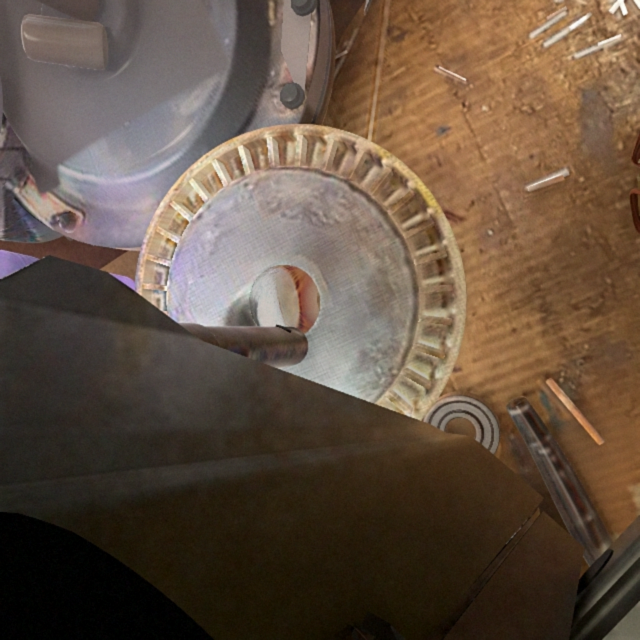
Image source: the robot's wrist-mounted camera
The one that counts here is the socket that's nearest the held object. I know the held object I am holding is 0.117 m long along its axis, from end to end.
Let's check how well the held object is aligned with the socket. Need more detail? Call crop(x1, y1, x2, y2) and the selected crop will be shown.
crop(170, 250, 410, 490)
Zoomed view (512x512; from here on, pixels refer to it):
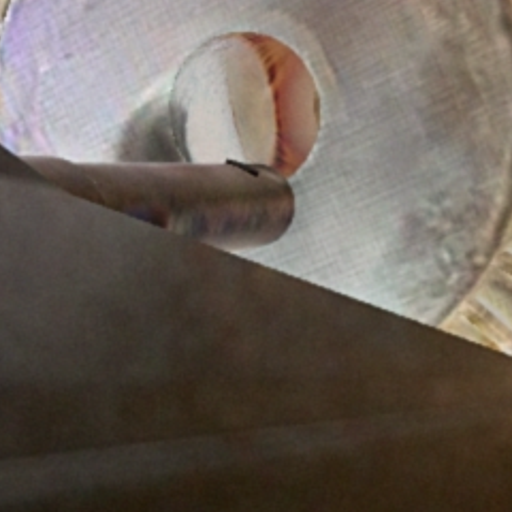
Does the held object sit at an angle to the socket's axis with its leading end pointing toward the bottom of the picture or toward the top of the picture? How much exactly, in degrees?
Down, 4°
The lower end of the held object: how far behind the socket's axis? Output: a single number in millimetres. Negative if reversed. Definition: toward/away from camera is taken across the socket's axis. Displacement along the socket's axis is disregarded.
-0.3
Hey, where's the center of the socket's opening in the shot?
(243, 112)
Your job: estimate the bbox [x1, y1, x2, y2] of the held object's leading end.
[217, 163, 295, 246]
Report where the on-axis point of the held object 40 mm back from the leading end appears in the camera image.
(156, 214)
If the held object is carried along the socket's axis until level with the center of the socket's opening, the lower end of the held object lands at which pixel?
(261, 203)
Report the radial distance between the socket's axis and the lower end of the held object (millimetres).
15.7 mm
